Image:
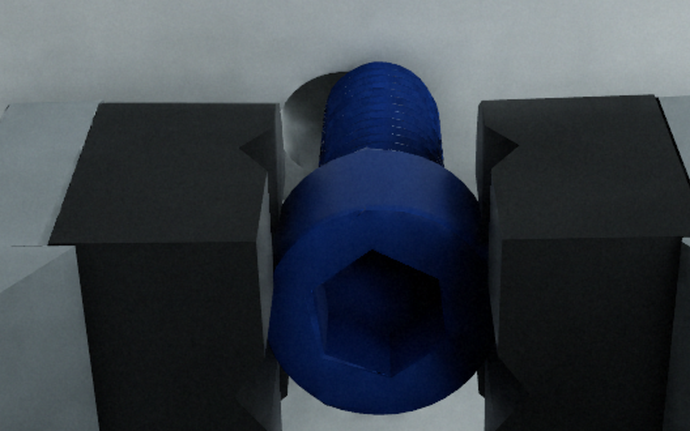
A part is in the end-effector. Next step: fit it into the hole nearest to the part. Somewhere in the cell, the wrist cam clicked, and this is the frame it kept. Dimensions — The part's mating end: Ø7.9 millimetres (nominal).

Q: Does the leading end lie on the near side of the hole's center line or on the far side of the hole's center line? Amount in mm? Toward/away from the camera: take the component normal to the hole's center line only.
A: near side, 1 mm
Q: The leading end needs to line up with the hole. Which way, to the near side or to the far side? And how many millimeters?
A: far side, 1 mm
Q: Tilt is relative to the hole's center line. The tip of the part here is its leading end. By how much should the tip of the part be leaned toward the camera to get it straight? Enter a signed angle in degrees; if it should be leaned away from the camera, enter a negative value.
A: 13.2°
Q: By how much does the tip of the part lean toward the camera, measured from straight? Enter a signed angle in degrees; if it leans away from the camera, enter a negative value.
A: -13.2°
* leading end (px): (381, 115)
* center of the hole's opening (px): (342, 126)
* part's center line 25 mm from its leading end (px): (381, 290)
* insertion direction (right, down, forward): [-0.13, -0.57, 0.81]
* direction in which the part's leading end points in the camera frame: [-0.02, -0.38, 0.93]
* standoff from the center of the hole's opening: 1 mm
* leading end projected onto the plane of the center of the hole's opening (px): (379, 104)
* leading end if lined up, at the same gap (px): (343, 137)
